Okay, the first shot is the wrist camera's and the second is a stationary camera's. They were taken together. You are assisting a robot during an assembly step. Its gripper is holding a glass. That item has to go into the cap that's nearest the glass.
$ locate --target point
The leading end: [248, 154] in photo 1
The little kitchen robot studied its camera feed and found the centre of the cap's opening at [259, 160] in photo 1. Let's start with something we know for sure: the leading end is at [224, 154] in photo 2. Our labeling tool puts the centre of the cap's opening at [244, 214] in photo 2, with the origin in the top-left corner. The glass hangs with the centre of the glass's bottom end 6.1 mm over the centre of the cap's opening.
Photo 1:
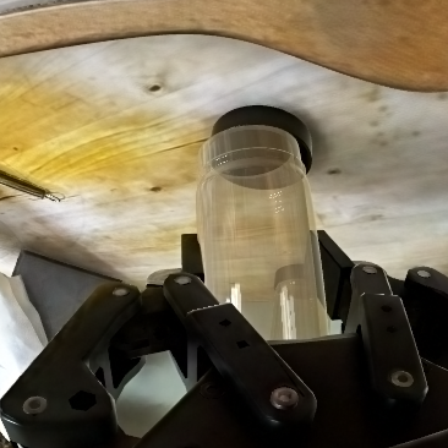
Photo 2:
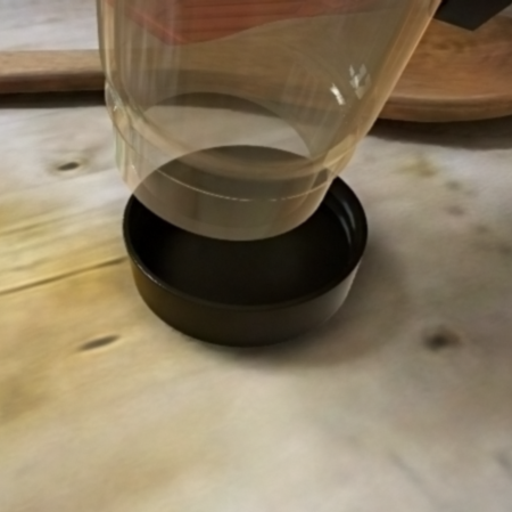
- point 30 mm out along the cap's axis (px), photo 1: [254, 215]
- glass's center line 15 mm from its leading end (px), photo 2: [239, 86]
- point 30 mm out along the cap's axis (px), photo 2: [253, 55]
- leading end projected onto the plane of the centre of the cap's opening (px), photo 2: [223, 179]
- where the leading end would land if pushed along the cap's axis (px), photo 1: [249, 144]
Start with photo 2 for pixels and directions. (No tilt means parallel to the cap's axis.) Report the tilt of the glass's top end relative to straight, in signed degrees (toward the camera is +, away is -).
+7.3°
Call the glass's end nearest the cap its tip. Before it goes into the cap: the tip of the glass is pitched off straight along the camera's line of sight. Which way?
Away from the lens
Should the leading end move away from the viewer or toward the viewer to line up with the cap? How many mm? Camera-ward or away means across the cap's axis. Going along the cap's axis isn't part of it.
11 mm toward
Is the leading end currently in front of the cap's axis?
no
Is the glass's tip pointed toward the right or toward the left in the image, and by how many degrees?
Toward the left, 10.3°
